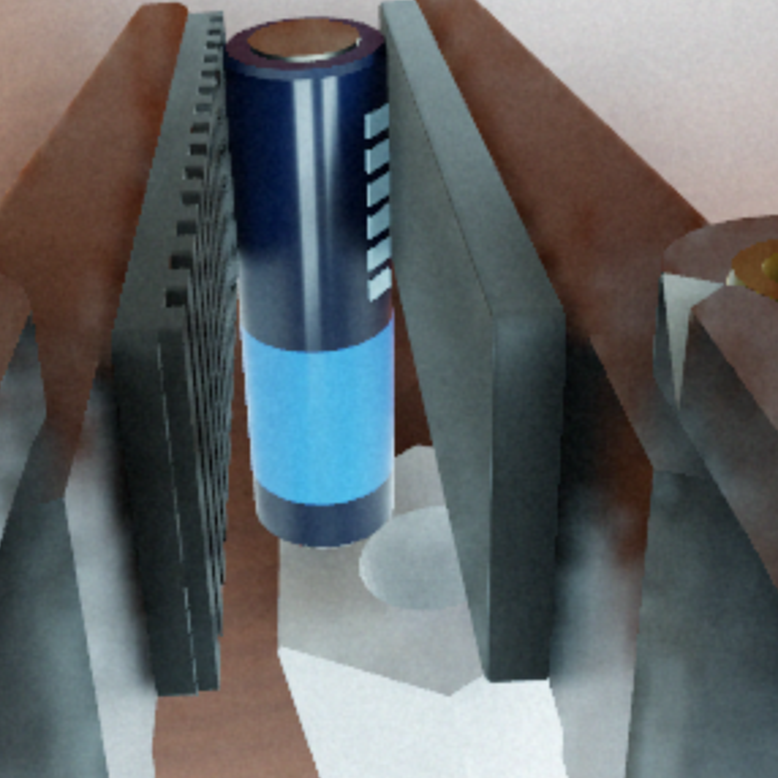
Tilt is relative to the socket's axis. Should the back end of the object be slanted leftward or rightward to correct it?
It should be slanted leftward.
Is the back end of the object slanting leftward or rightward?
It slants rightward.
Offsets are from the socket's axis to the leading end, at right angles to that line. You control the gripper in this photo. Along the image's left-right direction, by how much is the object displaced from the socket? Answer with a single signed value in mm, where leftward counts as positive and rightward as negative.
+9.6 mm
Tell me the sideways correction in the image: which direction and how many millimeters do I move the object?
Right, 9.6 mm
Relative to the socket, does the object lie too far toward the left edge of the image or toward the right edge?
It lies too far toward the left edge.
